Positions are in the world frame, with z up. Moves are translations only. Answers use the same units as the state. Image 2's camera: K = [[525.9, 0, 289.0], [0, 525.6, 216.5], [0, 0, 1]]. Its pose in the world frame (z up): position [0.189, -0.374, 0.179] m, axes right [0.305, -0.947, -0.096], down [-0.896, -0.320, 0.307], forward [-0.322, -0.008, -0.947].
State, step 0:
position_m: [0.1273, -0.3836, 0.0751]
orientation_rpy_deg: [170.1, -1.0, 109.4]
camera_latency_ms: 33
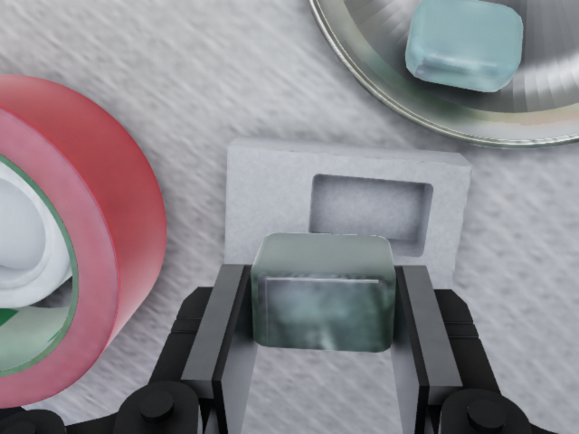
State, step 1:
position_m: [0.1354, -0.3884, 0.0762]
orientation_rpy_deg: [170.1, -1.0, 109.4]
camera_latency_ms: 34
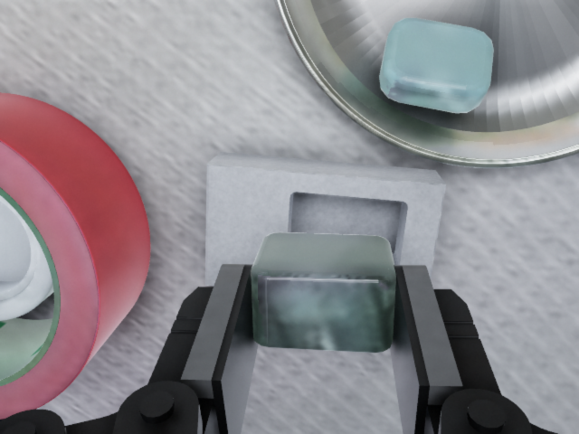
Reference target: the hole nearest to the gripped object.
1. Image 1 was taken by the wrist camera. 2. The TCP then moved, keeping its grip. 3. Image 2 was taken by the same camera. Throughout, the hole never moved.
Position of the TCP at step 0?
[0.1273, -0.3836, 0.0751]
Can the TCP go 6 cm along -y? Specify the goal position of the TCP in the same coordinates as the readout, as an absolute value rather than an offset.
[0.1354, -0.4484, 0.0762]
